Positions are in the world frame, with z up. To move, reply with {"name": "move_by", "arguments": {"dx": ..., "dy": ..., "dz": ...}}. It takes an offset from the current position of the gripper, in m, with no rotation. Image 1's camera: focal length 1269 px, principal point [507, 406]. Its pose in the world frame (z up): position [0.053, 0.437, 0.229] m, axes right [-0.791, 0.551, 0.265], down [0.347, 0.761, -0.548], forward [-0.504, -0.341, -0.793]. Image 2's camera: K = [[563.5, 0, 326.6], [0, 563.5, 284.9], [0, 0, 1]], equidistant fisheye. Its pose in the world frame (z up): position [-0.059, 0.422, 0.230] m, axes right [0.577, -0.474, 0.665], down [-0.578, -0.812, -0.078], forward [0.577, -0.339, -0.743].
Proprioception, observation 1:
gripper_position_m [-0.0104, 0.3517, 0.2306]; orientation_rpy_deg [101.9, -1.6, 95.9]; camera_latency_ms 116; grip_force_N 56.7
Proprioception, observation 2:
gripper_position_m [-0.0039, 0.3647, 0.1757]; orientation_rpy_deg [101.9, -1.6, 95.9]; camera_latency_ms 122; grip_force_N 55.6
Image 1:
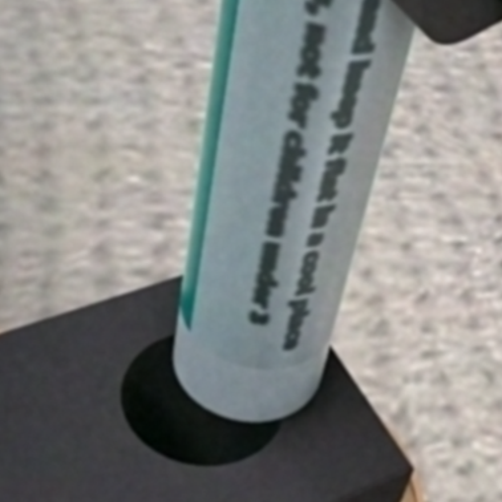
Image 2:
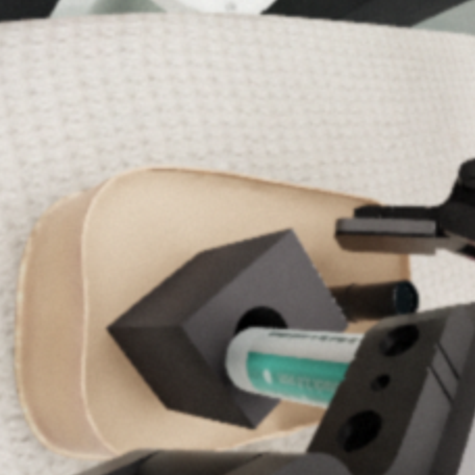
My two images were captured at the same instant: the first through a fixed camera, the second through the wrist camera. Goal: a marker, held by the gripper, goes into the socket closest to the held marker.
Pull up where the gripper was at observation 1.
[-0.0104, 0.3517, 0.2306]

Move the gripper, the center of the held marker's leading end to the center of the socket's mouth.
{"name": "move_by", "arguments": {"dx": 0.0061, "dy": 0.0015, "dz": -0.0008}}

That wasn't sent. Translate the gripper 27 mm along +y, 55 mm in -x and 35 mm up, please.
{"name": "move_by", "arguments": {"dx": -0.0550, "dy": 0.0270, "dz": 0.0350}}
